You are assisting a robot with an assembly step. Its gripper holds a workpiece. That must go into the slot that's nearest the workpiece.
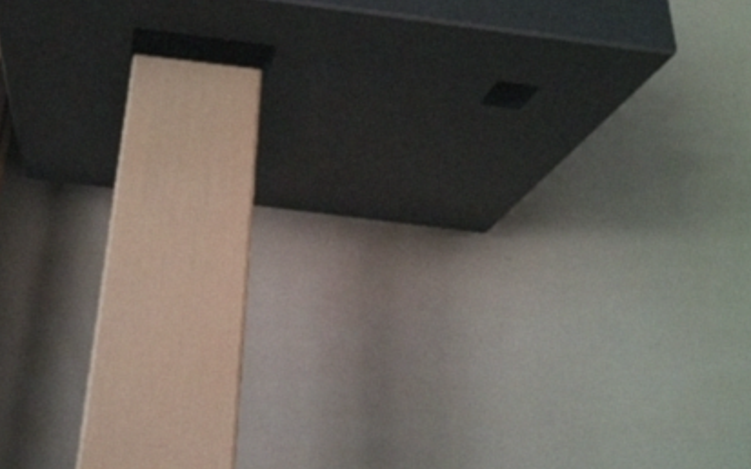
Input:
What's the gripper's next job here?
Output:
It's lined up and straight, so slide it straight in.
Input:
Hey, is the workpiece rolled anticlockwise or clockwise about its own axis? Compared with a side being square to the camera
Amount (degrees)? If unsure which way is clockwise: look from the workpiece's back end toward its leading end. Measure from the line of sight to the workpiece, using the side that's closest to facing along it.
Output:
Clockwise, 0.9°
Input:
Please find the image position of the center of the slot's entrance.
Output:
[201, 55]
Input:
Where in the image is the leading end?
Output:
[196, 73]
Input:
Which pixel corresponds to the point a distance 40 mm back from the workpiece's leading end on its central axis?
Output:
[165, 366]
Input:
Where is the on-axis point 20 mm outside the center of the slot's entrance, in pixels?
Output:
[188, 187]
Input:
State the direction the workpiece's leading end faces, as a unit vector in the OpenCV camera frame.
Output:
[0.09, -0.91, 0.39]
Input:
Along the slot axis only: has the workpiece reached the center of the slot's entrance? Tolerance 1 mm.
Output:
No
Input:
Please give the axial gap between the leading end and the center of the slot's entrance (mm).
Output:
2.8 mm
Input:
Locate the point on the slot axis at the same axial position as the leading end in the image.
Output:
[200, 73]
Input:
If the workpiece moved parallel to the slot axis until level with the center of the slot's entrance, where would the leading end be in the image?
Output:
[198, 55]
